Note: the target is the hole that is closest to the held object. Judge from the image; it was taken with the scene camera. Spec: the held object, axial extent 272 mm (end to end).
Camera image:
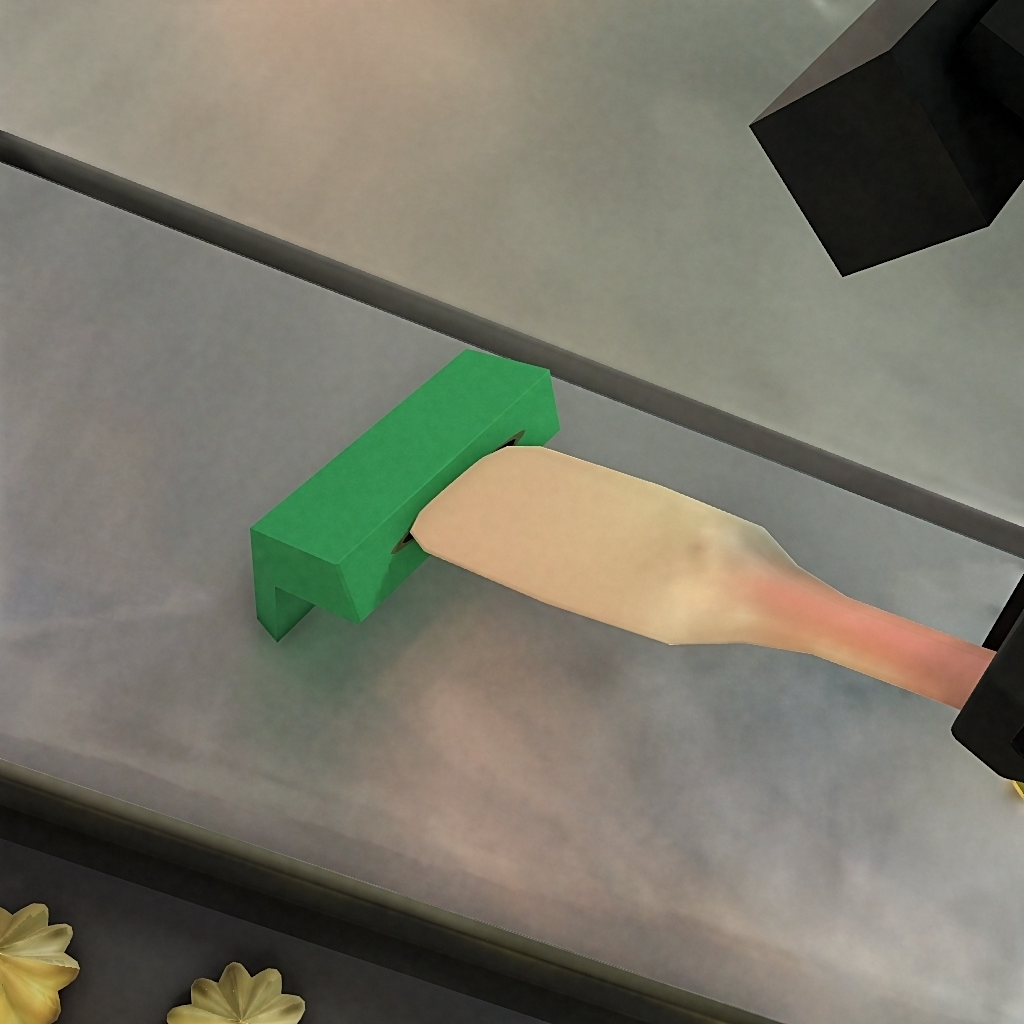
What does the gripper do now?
Shift the held object 5.4 mm farther from the camera. Then slide it straight in.
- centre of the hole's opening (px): (461, 488)
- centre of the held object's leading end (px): (452, 484)
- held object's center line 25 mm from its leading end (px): (522, 510)
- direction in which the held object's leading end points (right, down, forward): [-0.77, -0.29, 0.57]
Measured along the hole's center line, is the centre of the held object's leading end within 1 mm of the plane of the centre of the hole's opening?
yes
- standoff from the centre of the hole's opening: 0.5 mm
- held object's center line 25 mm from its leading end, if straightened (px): (524, 508)
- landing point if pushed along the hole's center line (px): (451, 483)
